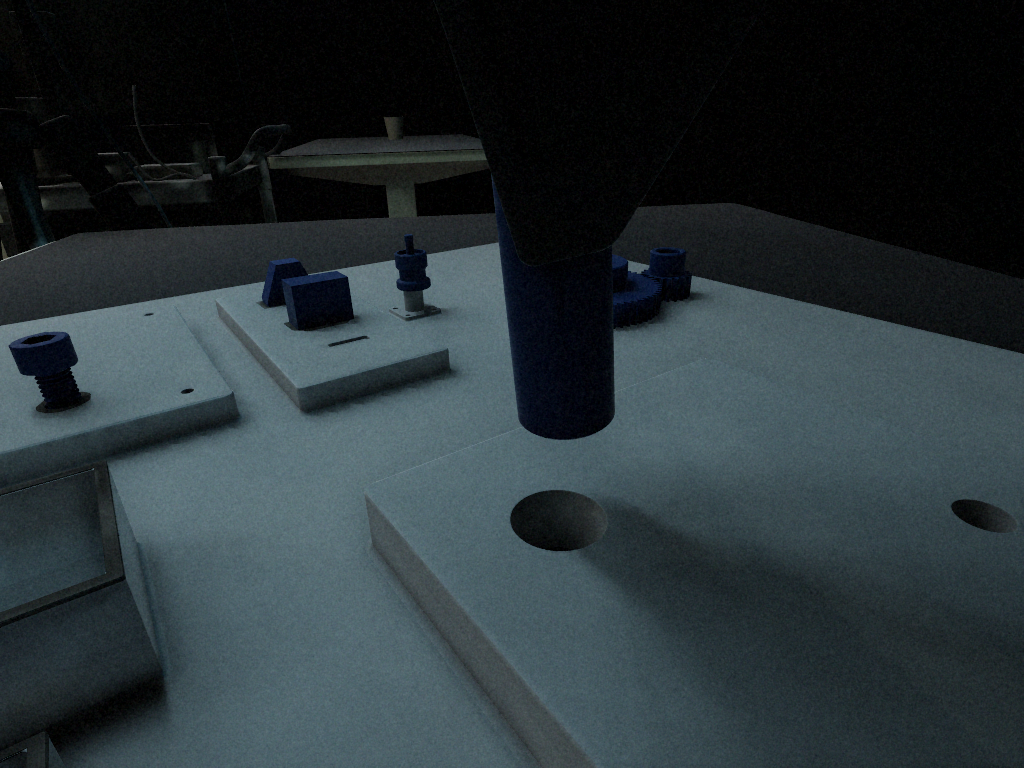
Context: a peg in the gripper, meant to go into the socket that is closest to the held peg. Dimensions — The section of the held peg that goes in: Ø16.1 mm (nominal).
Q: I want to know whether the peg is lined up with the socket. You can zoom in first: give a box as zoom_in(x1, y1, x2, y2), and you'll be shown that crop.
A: zoom_in(370, 190, 830, 650)
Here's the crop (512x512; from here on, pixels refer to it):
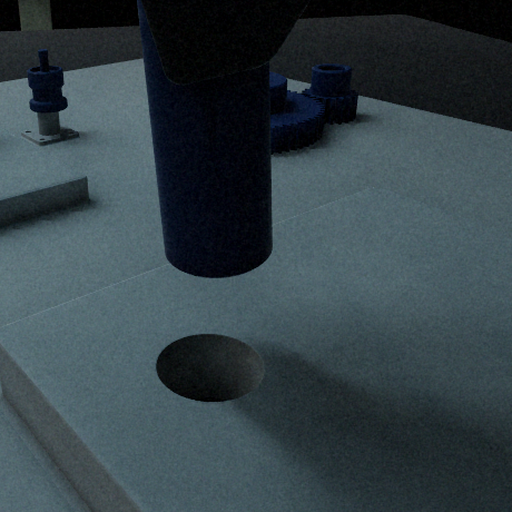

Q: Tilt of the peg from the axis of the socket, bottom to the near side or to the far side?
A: far side

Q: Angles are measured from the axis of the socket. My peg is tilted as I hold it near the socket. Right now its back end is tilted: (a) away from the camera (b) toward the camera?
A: b

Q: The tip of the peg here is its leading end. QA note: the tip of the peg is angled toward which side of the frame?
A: Right

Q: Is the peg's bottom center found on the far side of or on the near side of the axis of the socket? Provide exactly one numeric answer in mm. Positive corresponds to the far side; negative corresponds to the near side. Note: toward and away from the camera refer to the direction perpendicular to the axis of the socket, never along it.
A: 3.3

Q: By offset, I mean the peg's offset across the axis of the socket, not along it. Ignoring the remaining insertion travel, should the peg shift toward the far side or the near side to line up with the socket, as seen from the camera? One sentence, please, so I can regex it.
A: It should shift toward the near side.

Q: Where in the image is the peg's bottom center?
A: (218, 249)

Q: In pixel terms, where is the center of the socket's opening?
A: (210, 364)

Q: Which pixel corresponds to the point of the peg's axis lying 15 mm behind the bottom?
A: (212, 158)

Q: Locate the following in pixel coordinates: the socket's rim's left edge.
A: (156, 362)

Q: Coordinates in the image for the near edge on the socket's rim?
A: (209, 401)

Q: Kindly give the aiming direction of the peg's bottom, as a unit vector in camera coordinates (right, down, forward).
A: [0.10, 0.87, 0.48]

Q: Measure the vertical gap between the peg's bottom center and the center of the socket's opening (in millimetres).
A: 18.9 mm

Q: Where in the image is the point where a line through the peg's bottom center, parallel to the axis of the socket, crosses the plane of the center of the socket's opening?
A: (216, 352)
